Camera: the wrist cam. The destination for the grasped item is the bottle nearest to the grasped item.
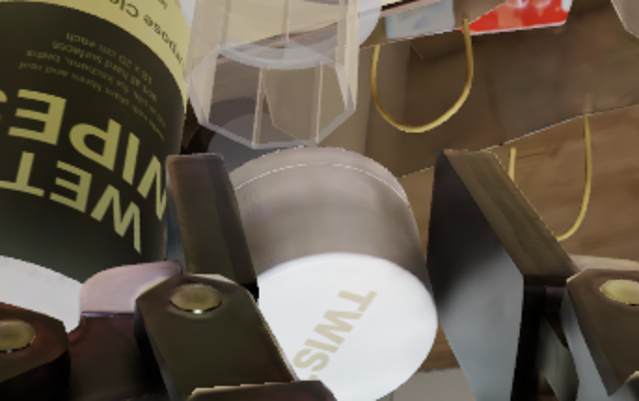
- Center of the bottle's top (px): (269, 96)
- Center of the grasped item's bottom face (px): (299, 235)
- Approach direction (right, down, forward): [0.16, -0.77, 0.61]
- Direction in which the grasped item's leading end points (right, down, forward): [-0.04, -0.57, 0.82]
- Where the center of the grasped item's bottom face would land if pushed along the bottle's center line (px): (308, 113)
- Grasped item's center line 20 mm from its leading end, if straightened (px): (290, 356)

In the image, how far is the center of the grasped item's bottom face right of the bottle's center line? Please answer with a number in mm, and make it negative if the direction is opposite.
6.2

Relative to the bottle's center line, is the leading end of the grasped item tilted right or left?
Left

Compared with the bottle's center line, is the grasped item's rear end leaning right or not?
Yes

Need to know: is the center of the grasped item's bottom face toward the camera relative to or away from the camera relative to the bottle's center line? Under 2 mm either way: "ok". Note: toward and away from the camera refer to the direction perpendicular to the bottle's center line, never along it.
Away

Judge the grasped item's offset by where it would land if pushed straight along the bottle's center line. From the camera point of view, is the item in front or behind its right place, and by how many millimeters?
Behind, 3.3 mm

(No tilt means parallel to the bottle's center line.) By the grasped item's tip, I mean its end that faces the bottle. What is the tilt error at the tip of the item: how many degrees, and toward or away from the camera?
17° away from the camera
